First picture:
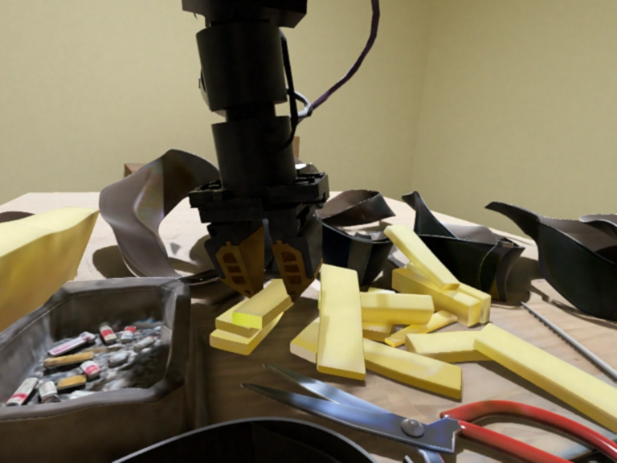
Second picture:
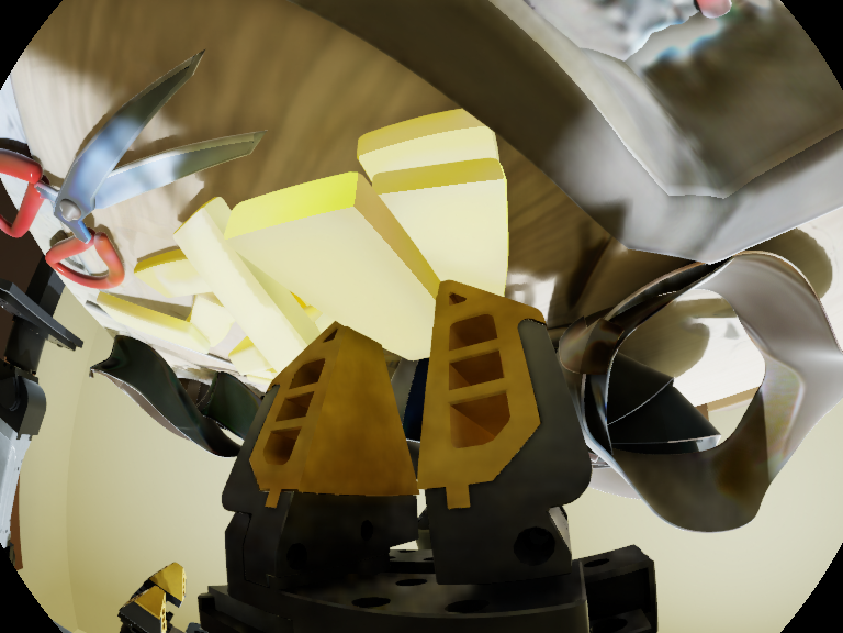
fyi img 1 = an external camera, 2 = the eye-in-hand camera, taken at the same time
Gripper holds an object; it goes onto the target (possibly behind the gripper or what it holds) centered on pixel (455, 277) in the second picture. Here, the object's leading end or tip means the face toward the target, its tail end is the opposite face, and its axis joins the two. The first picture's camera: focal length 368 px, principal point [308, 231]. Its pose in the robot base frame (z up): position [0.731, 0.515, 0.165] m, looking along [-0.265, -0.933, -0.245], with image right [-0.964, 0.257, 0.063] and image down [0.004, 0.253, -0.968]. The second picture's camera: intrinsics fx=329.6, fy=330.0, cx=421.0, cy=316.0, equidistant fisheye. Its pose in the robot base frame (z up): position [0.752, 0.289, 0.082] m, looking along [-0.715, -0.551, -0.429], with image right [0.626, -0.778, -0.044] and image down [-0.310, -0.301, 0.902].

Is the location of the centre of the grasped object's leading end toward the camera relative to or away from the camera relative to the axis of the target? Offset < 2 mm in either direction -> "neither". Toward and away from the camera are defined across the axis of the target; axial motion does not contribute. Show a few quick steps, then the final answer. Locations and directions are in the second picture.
The second picture: leading end at [388, 284], target at [455, 277]
The first picture: leading end at [272, 306], target at [259, 304]
Let g be the gap along the axis, d the offset away from the second picture's camera, and s the offset to the right in the second picture
s ≈ -20.3 mm
In the second picture it looks 1.6 mm out along the axis: 0.85 g + 0.53 d + 0.06 s = 1.6
In the first picture it looks 10.3 mm across the axis (right is positive): 0.69 d - 0.72 s = 10.3
Solving: g = 7.2 mm, d = -6.3 mm
Answer: toward
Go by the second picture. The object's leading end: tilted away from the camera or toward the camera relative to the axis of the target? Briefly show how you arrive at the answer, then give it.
If it were straight, the object would be seen about 59° from end-on
It's seen about 60° from end-on
Its tail end leans 60 - 59 = 1° away from the camera, so its leading end points toward the camera
Answer: toward
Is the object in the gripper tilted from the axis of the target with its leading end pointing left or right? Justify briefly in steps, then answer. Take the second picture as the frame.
Leading end at [388, 284]
10 mm back along its center line: [391, 315]
If it were straight, that would be at [385, 315]
The difference has a component of 6.2 px right
At about 3.57 px/mm, that's 6.2 / 3.57 = 1.7 mm
Its tail end leans asin(1.7 / 10) = 10° that way, so its leading end points left
Answer: left
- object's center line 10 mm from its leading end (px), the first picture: [271, 293]
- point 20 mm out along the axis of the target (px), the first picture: [260, 282]
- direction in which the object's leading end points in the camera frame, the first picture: [0.06, 0.99, 0.12]
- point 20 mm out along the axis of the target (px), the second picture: [455, 336]
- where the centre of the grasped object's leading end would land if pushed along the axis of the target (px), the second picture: [390, 263]
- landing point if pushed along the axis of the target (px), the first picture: [271, 314]
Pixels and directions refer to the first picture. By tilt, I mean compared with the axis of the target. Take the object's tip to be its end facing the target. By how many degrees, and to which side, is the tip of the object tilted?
6° to the right
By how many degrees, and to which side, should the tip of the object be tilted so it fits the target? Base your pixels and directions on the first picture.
6° to the left
